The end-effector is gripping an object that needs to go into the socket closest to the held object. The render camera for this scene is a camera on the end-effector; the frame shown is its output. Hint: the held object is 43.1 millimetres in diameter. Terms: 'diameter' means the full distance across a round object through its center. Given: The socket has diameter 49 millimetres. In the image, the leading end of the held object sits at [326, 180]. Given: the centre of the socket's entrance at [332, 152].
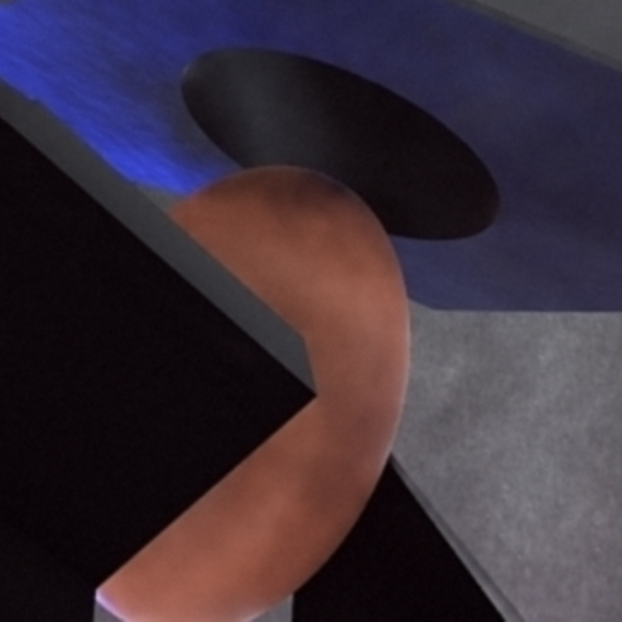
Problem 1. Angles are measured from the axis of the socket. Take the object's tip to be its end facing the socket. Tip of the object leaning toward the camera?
Yes
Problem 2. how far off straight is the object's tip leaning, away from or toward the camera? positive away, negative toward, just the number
-4°
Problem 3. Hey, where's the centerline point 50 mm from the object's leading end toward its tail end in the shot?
[167, 528]
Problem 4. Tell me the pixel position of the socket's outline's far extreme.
[308, 206]
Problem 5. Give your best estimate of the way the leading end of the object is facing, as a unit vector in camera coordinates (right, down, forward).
[0.43, -0.83, 0.35]
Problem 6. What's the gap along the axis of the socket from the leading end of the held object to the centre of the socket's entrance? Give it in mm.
5 mm
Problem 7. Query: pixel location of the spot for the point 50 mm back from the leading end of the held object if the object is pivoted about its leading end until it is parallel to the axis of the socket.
[167, 528]
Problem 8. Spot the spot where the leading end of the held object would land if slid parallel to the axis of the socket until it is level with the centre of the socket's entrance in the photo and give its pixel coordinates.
[338, 153]
